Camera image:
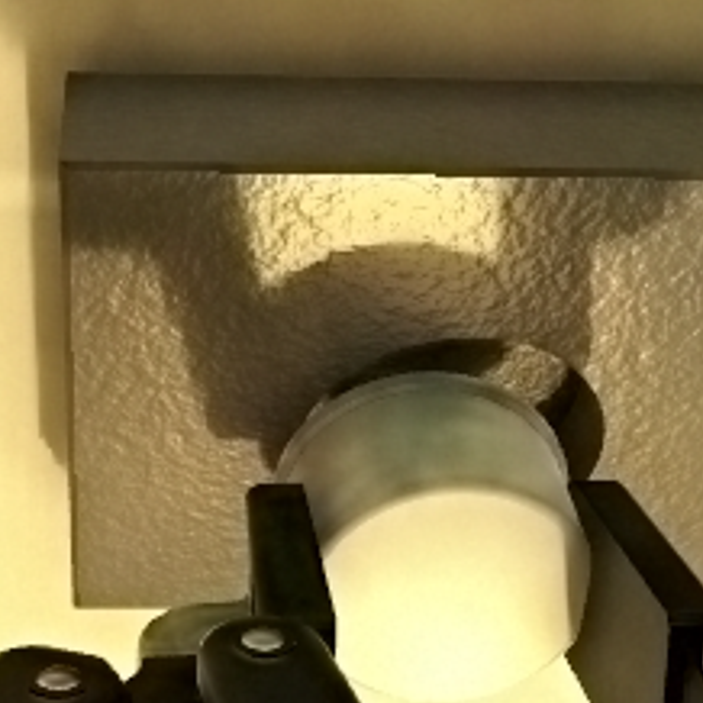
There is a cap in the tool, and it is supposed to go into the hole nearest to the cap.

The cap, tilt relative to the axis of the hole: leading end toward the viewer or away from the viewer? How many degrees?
10° away
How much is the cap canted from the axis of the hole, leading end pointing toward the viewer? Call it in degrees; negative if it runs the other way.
-10
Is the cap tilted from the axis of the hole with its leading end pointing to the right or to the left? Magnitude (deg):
2° left
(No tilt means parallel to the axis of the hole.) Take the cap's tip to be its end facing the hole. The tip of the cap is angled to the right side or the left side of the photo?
It is angled to the left side.
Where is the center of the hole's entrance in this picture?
(449, 451)
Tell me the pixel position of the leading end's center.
(418, 493)
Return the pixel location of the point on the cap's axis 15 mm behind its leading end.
(438, 570)
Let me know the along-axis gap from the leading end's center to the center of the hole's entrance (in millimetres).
6
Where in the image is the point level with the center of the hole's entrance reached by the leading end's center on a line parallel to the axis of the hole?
(411, 458)
